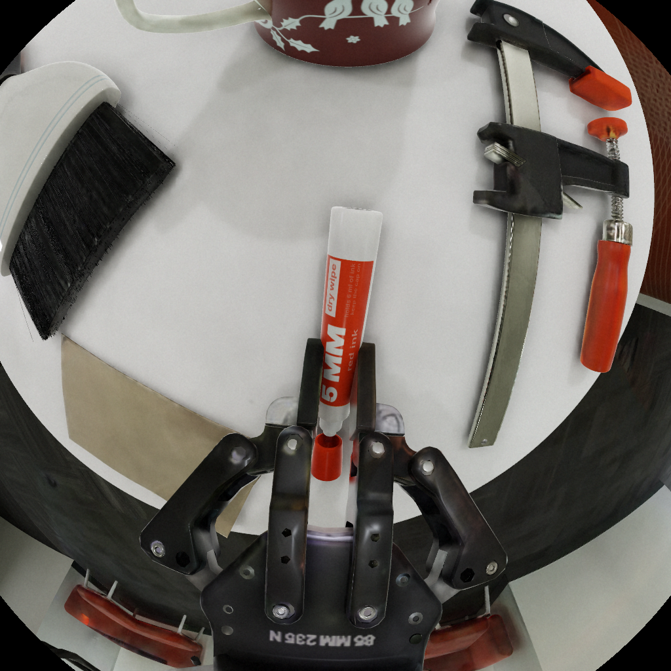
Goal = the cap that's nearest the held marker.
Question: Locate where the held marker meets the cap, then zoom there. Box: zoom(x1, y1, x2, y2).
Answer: zoom(280, 370, 380, 470)
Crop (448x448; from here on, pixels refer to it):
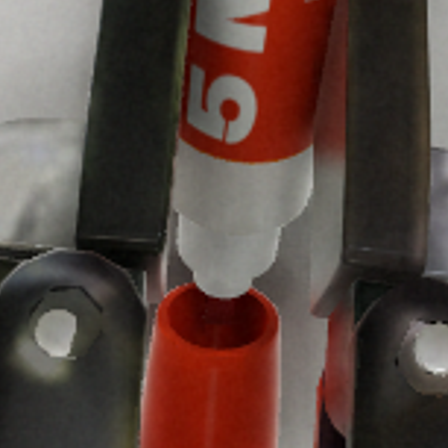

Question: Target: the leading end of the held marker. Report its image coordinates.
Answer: [218, 315]

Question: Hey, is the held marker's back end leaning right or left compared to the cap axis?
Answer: right

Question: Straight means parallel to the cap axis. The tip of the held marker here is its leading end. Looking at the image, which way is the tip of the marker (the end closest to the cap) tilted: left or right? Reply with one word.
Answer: left

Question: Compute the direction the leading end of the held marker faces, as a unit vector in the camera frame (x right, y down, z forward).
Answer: [-0.10, 0.88, 0.46]

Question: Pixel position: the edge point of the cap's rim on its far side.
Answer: [220, 284]

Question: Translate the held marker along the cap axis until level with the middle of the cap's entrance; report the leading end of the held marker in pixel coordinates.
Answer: [217, 325]

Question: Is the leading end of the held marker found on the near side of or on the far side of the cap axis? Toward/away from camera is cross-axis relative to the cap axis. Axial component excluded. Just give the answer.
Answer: near side

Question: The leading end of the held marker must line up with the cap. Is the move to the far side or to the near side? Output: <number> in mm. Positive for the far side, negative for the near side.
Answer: 2

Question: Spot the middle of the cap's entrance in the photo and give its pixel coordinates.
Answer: [218, 316]

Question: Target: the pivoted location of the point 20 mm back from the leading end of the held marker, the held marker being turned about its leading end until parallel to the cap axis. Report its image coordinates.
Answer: [229, 176]

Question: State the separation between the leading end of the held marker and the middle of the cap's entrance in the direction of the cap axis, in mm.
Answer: 2

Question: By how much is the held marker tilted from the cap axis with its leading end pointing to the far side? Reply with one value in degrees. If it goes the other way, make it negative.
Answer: 8
